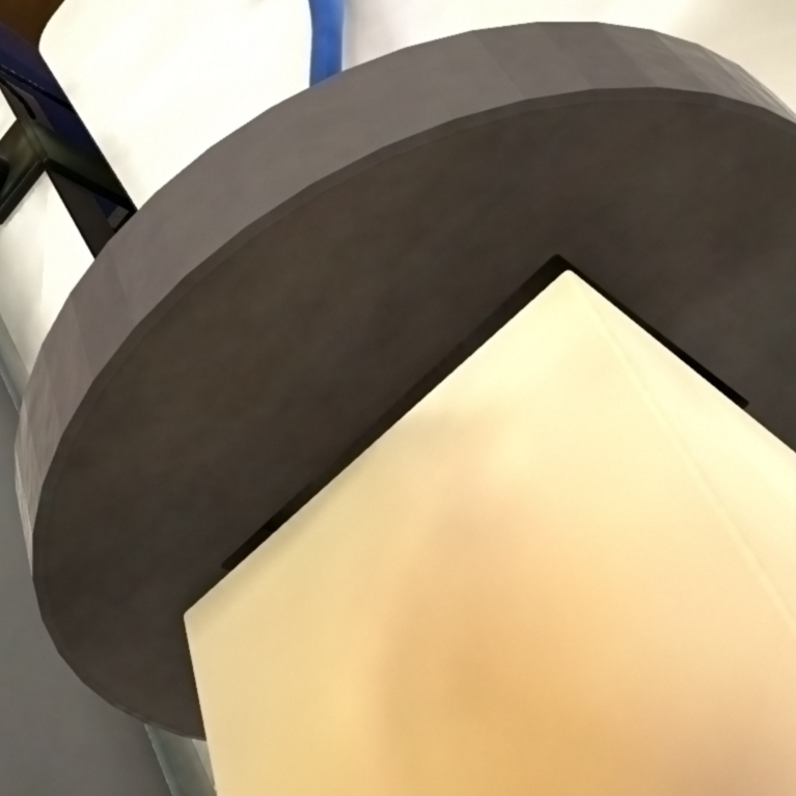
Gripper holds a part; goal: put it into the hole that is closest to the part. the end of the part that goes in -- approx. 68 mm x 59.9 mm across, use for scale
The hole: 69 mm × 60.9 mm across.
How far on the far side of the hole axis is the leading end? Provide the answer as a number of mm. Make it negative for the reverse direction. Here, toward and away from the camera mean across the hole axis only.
-17.4

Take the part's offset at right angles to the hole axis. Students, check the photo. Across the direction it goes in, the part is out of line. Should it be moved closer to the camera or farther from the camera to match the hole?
Farther

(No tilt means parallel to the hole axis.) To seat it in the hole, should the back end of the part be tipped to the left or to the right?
right

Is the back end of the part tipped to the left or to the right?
left

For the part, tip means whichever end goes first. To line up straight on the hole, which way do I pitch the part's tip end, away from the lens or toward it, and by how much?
Toward the lens, 4°

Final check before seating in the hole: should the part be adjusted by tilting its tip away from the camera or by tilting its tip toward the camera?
It should be adjusted by tilting its tip 4° toward the camera.

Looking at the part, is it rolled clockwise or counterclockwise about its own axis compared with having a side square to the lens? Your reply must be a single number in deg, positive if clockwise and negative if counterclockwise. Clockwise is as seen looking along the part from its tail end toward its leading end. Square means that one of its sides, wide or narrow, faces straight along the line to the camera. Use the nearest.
-24
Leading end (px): (509, 528)
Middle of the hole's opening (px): (502, 479)
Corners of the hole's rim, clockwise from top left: (217, 567), (556, 252), (751, 402), (462, 649)
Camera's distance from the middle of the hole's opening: 20.2 cm
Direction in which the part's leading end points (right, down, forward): [-0.32, -0.60, 0.74]
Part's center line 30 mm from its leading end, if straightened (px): (608, 715)
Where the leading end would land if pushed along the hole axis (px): (456, 428)
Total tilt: 5°
